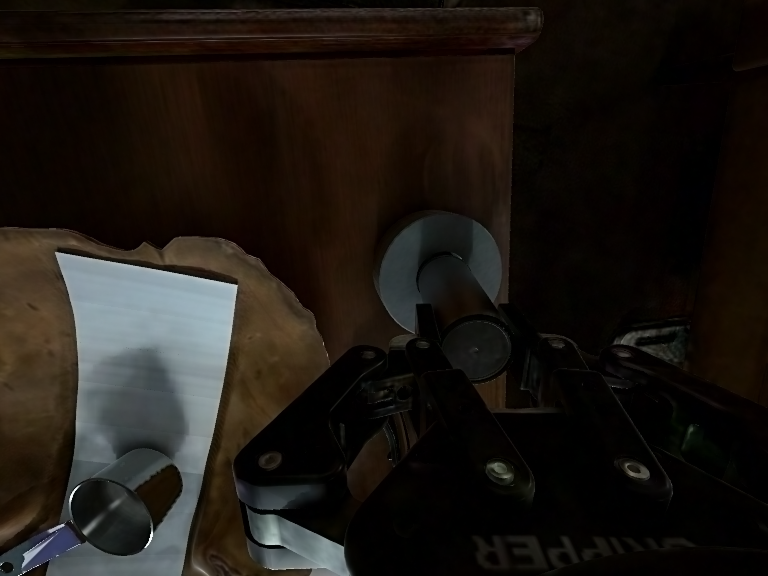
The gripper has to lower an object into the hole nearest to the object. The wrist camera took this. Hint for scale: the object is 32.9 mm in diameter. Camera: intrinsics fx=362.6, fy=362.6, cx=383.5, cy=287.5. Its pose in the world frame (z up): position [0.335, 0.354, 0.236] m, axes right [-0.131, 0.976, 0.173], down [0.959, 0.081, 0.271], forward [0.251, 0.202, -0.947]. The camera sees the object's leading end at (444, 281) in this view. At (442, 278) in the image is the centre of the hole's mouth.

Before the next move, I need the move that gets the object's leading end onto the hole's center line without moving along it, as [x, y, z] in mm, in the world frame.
[-0.3, 0.6, 0.0]
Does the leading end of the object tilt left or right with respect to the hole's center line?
Right
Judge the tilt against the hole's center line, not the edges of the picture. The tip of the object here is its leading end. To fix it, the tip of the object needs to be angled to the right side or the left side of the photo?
It needs to be angled to the left side.
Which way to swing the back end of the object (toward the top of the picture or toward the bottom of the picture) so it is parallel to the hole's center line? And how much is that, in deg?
5° up
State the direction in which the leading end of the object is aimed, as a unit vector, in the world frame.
[-0.12, 0.16, -0.98]
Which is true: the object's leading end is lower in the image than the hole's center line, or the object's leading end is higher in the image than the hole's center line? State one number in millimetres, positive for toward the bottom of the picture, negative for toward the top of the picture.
0
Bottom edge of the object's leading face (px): (443, 306)
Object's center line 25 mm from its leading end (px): (451, 297)
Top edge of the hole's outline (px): (443, 251)
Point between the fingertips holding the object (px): (462, 322)
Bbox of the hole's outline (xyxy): [416, 251, 468, 304]
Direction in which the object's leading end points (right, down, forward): [0.00, -0.37, 0.93]
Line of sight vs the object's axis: 22°
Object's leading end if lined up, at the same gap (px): (445, 280)
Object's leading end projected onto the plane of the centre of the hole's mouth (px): (441, 278)
